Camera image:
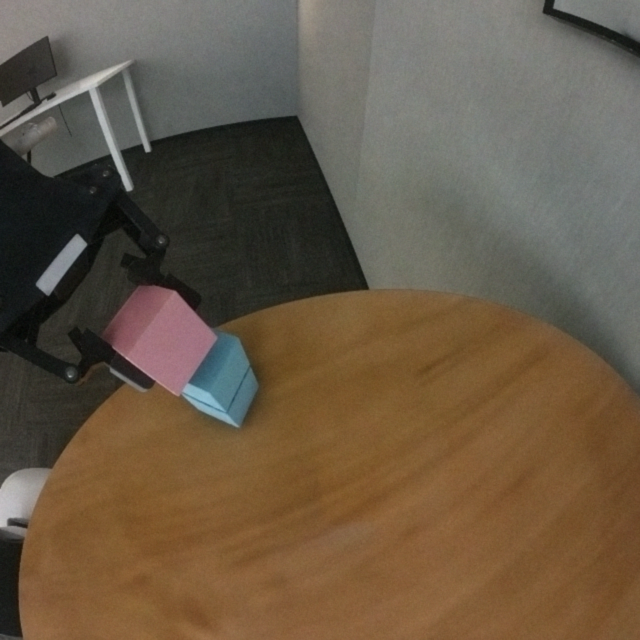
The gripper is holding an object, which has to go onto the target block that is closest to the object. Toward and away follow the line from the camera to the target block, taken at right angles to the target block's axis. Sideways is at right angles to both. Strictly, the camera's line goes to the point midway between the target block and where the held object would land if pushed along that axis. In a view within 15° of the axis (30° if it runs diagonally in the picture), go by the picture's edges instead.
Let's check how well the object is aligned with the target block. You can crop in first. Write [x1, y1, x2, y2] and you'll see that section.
[90, 250, 300, 460]
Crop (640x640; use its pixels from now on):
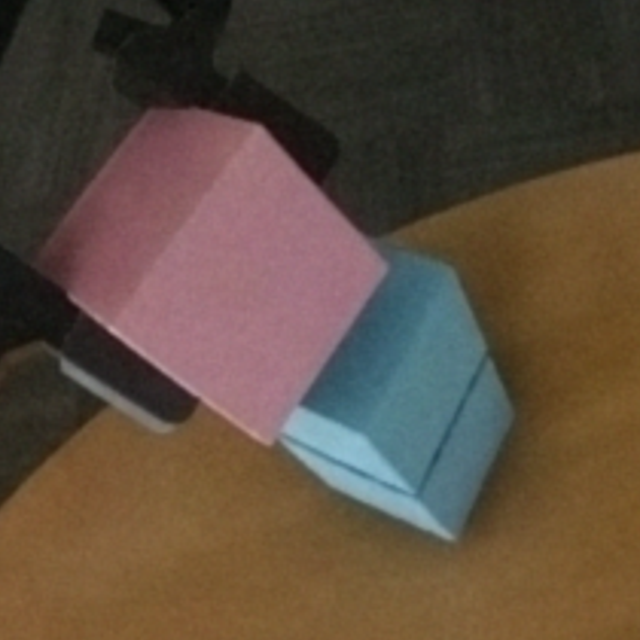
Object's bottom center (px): (273, 324)
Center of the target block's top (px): (326, 313)
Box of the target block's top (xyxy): [202, 205, 455, 438]
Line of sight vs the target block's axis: 33°
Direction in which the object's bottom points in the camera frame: [0.31, 0.59, 0.74]
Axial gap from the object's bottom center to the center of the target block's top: 7 mm
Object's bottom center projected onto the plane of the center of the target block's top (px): (290, 345)
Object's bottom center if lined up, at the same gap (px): (310, 291)
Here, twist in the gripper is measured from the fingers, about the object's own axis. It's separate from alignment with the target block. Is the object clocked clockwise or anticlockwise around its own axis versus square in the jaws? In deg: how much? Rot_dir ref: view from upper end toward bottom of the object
Clockwise, 8°
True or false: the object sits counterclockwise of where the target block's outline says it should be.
False.
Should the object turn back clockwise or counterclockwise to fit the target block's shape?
counterclockwise
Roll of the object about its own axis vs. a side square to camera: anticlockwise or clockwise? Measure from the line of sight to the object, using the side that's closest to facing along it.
Anticlockwise
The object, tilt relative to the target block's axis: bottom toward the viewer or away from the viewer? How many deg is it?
Toward, 18°
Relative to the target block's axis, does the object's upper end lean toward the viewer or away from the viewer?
Away
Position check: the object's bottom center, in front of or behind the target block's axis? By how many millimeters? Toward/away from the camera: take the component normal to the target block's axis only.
In front, 1 mm
